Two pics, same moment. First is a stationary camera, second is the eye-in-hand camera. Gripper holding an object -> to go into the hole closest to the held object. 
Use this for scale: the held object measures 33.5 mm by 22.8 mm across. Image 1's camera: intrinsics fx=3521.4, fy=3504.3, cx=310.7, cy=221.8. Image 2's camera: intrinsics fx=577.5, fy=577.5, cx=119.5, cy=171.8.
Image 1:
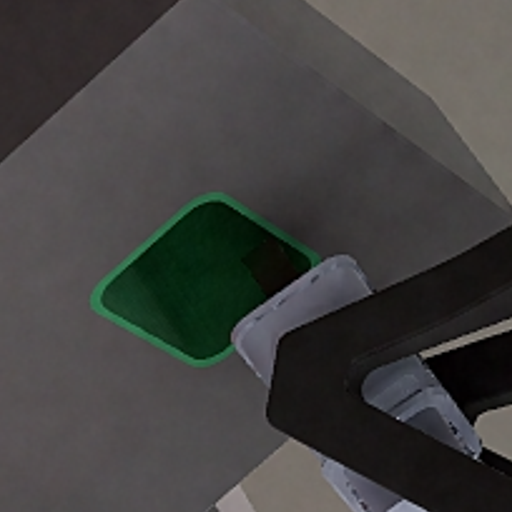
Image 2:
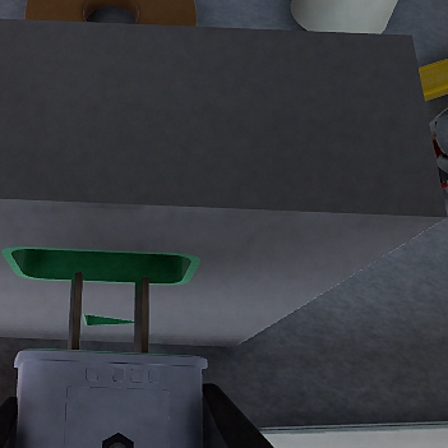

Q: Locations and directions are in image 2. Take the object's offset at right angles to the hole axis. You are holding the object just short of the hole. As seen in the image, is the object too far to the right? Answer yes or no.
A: Yes
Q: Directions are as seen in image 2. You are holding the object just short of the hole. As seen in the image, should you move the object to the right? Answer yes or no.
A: No
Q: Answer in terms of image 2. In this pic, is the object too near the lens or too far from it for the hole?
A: Too near
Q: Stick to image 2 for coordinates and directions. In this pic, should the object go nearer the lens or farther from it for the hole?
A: Farther
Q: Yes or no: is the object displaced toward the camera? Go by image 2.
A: Yes
